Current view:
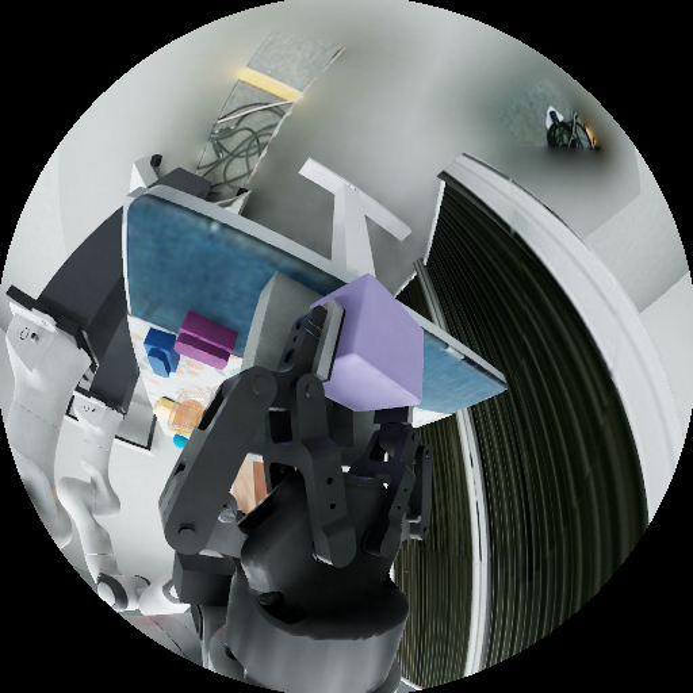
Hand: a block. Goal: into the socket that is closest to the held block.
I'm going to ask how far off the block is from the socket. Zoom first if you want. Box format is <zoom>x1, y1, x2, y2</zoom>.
<zoom>220, 210, 490, 480</zoom>
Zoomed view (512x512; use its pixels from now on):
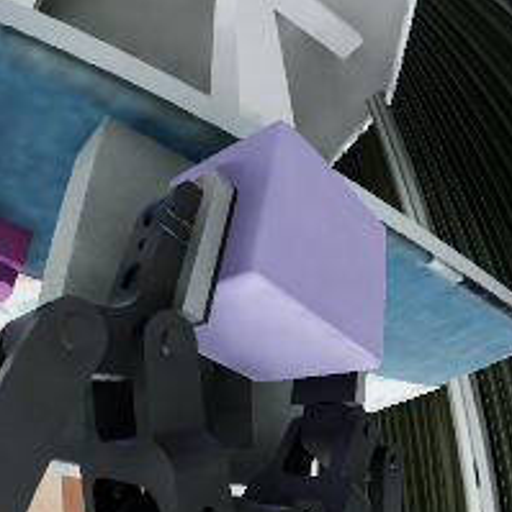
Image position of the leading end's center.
(213, 285)
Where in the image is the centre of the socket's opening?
(186, 368)
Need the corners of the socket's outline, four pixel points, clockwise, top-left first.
(118, 276), (249, 325), (253, 451), (101, 424)
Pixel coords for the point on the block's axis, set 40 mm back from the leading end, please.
(320, 253)
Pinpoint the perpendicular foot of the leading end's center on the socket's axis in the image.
(227, 349)
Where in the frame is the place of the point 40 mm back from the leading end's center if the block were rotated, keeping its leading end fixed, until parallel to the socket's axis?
(309, 223)
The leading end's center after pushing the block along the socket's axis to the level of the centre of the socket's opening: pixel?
(175, 309)
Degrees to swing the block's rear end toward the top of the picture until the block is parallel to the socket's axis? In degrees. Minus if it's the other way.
11
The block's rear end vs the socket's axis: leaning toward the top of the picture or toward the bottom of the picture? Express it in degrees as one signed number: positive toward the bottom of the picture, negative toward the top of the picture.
11
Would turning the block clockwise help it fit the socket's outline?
No.
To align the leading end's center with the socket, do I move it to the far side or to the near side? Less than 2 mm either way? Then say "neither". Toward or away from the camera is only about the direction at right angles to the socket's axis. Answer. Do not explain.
near side
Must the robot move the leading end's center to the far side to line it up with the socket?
no
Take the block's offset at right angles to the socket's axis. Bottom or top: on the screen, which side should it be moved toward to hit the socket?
bottom
